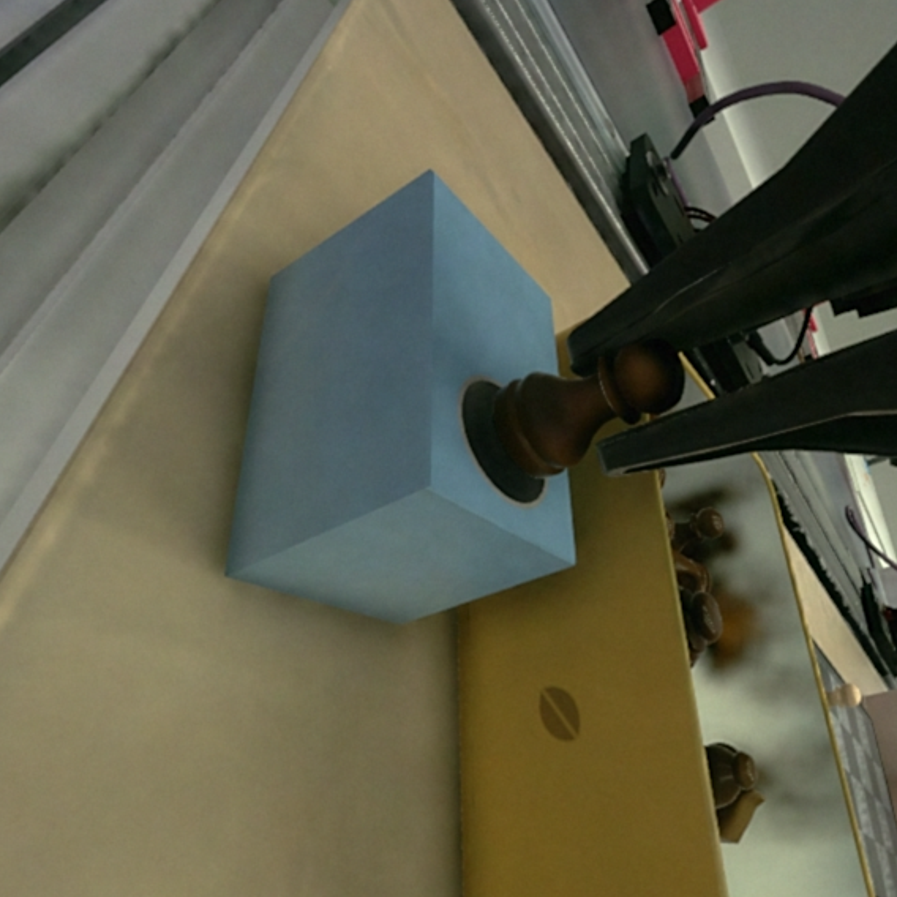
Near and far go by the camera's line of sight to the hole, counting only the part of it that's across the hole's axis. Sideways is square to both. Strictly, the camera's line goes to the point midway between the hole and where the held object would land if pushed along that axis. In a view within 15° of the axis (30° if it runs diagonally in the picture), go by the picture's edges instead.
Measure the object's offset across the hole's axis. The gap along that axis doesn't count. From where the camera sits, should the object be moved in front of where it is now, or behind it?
in front
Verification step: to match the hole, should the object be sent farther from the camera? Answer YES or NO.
NO
